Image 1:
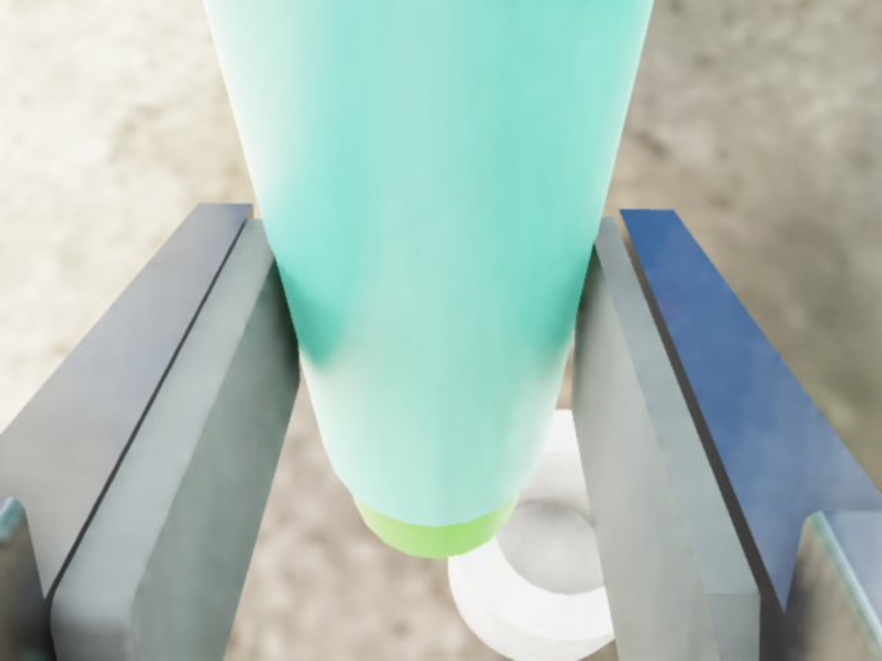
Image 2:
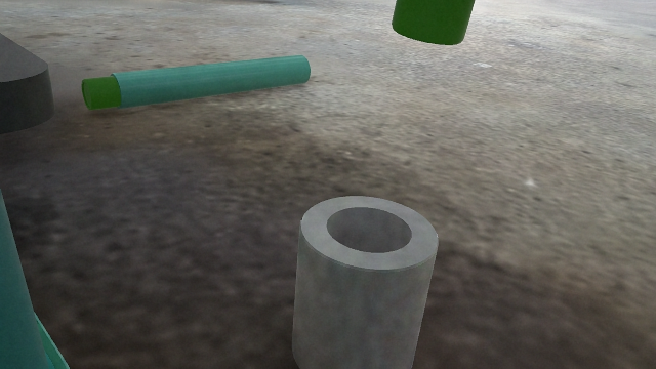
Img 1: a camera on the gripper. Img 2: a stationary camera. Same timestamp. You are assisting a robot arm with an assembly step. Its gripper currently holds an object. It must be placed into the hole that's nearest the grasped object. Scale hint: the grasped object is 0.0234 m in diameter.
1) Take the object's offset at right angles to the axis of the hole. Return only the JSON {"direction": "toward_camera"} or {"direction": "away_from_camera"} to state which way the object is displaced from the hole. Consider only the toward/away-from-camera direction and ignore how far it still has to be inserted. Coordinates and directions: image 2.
{"direction": "away_from_camera"}
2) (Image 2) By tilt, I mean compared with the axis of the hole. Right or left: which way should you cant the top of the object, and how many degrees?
Left, 4 degrees
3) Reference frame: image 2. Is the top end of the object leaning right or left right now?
Right
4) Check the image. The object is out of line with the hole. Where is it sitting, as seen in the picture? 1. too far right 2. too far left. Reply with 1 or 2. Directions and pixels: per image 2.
1
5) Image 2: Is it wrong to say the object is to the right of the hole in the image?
No
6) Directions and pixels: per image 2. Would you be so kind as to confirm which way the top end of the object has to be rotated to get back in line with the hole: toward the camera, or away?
Away
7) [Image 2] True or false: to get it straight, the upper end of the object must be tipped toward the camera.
False
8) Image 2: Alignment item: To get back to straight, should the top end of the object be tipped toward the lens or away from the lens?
The top end should be tipped 3° away from the lens.
